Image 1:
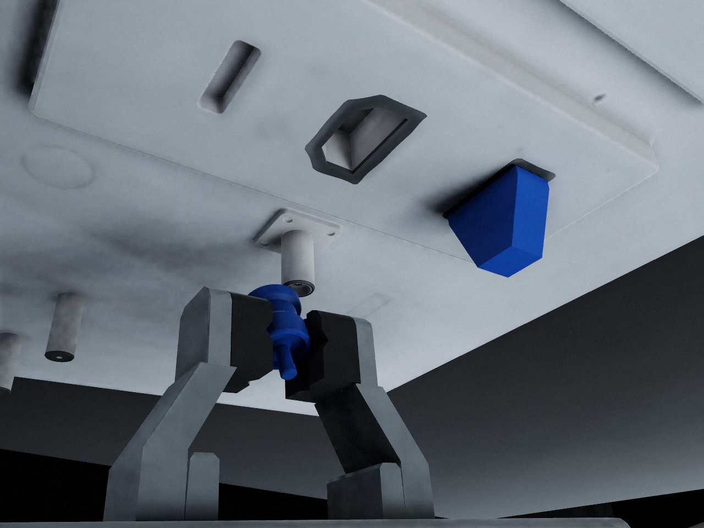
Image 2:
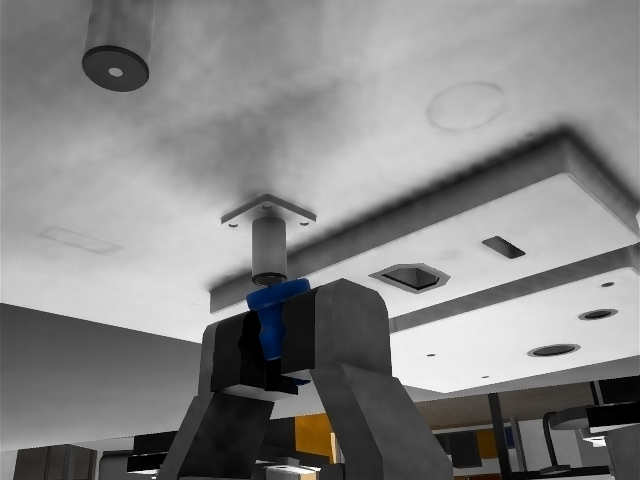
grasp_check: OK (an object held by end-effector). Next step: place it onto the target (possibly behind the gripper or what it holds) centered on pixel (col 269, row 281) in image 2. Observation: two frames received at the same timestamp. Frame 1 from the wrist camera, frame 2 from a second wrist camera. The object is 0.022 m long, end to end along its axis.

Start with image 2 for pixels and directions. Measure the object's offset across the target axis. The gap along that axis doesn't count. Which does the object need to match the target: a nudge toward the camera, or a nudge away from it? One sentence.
It needs a nudge away from the camera.
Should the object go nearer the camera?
No
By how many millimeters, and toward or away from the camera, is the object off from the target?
7 mm toward the camera.
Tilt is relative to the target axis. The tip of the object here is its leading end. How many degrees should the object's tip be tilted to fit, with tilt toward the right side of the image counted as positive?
15°
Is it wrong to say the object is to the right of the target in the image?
No
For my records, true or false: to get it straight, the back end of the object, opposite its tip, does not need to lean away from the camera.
True
